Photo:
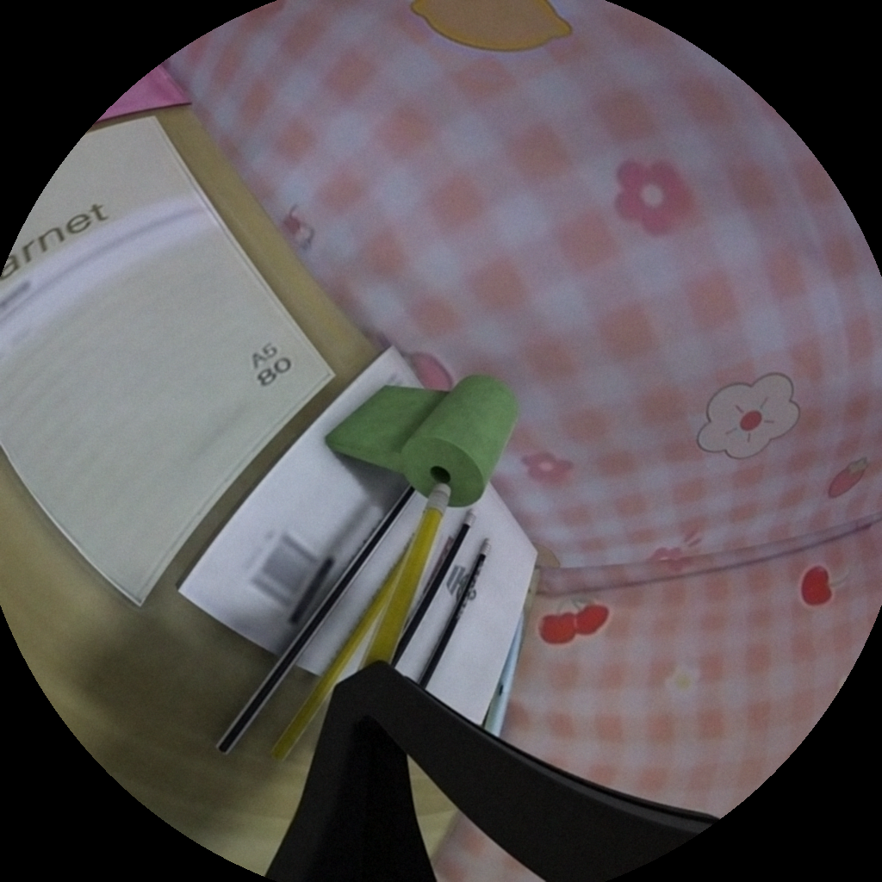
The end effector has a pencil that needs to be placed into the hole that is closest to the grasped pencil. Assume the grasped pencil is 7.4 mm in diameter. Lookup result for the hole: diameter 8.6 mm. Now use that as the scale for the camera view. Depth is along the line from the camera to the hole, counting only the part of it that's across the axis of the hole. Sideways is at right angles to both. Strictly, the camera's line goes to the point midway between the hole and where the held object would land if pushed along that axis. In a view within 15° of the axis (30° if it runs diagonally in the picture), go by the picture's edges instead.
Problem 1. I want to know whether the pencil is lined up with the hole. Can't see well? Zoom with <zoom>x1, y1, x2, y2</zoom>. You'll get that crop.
<zoom>370, 450, 480, 560</zoom>
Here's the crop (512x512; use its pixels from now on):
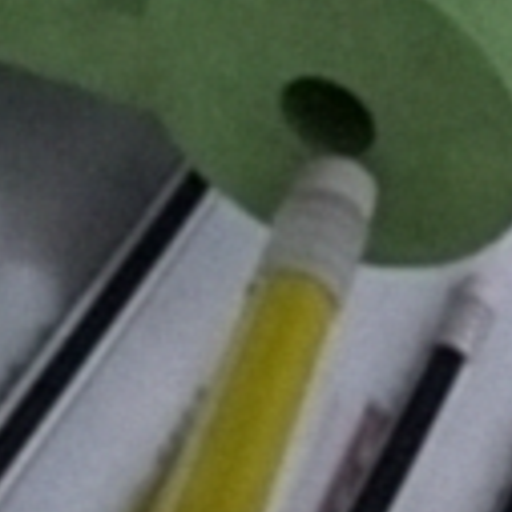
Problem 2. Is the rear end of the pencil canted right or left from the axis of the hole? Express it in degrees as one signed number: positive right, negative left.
7
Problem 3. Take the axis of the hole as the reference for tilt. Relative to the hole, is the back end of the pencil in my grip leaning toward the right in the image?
Yes
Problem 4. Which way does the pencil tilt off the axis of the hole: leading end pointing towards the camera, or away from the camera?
away
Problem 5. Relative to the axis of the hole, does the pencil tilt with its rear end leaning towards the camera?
yes
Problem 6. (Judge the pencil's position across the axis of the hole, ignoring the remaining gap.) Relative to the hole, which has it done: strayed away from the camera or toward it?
away
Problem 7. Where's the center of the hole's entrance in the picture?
[326, 117]
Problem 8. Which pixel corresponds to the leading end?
[338, 182]
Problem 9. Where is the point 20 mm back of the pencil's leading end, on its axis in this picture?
[275, 350]
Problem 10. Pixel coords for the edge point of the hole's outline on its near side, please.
[345, 87]
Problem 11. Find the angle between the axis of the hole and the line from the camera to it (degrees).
50
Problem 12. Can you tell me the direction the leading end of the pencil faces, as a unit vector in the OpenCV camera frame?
[0.23, -0.50, 0.83]
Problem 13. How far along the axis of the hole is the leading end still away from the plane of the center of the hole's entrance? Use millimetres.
1.2 mm
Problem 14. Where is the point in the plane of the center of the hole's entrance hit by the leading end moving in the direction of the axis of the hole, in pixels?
[344, 173]
